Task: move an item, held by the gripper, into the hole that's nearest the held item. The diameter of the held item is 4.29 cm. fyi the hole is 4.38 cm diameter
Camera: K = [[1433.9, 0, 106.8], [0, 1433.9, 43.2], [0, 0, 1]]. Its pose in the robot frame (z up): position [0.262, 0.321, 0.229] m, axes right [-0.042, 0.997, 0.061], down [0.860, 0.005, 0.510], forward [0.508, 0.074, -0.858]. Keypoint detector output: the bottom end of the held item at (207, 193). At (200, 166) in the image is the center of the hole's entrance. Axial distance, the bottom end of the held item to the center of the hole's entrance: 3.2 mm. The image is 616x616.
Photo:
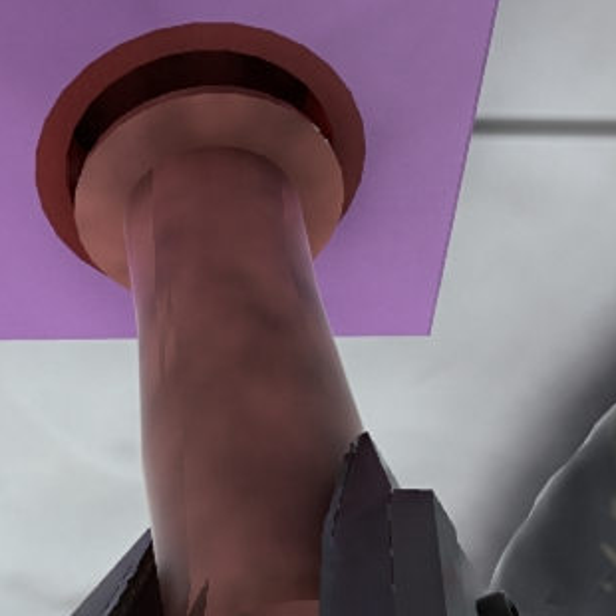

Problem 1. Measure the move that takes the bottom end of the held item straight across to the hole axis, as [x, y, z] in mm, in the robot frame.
[-3.2, -0.9, 0.0]
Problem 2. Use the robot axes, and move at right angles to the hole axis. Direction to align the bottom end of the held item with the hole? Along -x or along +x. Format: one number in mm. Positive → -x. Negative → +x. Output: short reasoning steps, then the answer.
Move right ≈ -0.1 mm, along [-0.23, 0.97, 0.00]
Move to the far side ≈ -3.3 mm, along [0.97, 0.23, 0.00]
x: -0.1 × -0.23 + -3.3 × 0.97 = -3.2 mm
Answer: 3.2
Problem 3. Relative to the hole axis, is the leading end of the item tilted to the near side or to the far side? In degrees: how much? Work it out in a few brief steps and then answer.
If it were straight, the item would be seen about 37° from end-on
It's seen about 39° from end-on
Its rear end leans 39 - 37 = 2° to the far side, so its leading end points to the near side
Answer: 2° to the near side
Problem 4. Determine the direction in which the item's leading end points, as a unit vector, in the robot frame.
[-0.02, 0.01, -1.00]
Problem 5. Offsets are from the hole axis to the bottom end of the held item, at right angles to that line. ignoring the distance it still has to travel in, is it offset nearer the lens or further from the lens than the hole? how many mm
further from the lens, 3.3 mm
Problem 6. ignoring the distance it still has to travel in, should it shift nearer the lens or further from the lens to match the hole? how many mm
nearer the lens, 3.3 mm
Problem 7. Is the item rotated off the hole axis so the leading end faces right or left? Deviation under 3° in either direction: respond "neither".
neither
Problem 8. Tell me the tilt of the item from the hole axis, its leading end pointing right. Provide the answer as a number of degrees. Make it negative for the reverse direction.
1
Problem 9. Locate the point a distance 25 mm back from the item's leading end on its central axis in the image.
(226, 299)
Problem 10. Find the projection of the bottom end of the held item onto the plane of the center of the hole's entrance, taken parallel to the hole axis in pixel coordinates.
(205, 182)
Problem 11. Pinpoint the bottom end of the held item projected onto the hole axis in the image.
(203, 177)
